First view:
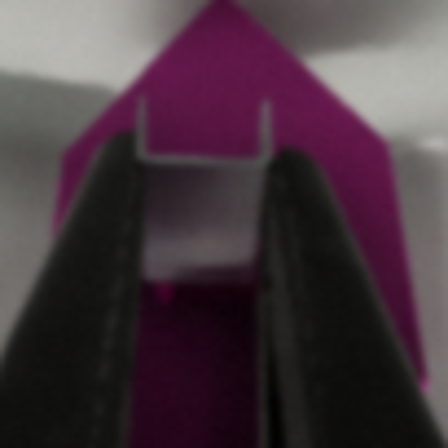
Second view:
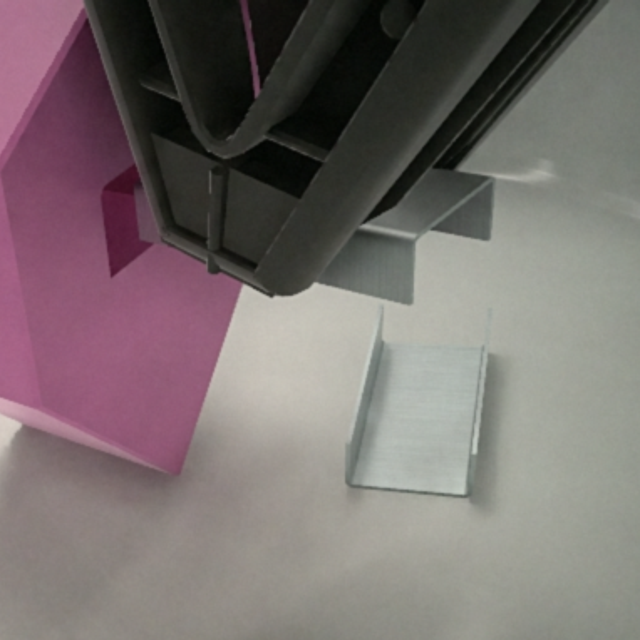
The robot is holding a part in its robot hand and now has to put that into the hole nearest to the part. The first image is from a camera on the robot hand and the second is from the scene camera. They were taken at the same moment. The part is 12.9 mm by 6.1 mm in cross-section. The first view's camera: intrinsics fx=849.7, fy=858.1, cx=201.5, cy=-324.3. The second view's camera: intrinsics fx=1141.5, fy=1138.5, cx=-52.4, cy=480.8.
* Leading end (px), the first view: (198, 251)
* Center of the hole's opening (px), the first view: (225, 252)
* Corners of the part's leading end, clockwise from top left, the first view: (145, 221), (253, 224), (254, 283), (142, 280)
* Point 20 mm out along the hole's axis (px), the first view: (213, 170)
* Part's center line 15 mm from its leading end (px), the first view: (201, 194)
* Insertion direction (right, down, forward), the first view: [0.08, 0.82, 0.57]
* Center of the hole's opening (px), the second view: (153, 198)
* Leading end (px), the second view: (178, 184)
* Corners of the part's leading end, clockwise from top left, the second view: (133, 182), (216, 130), (220, 187), (139, 239)
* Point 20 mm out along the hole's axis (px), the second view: (342, 229)
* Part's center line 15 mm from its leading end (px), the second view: (308, 210)
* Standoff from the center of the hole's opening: 0.9 mm
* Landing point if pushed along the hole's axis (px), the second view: (170, 183)
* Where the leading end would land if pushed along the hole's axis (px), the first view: (199, 255)
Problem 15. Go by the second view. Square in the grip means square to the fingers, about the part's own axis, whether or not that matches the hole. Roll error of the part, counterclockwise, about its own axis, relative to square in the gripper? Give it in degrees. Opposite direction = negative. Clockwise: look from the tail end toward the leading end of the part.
0
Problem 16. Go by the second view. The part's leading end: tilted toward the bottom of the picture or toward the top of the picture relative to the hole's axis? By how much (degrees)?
2° up
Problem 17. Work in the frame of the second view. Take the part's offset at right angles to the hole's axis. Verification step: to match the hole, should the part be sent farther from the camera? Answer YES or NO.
NO
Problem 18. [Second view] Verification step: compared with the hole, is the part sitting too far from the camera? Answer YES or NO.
YES
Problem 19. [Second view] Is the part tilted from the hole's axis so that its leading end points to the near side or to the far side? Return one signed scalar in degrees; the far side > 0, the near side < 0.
+5
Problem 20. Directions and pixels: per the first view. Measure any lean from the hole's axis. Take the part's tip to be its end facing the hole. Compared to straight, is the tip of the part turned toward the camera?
No
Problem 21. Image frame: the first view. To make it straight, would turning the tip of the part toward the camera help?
Yes
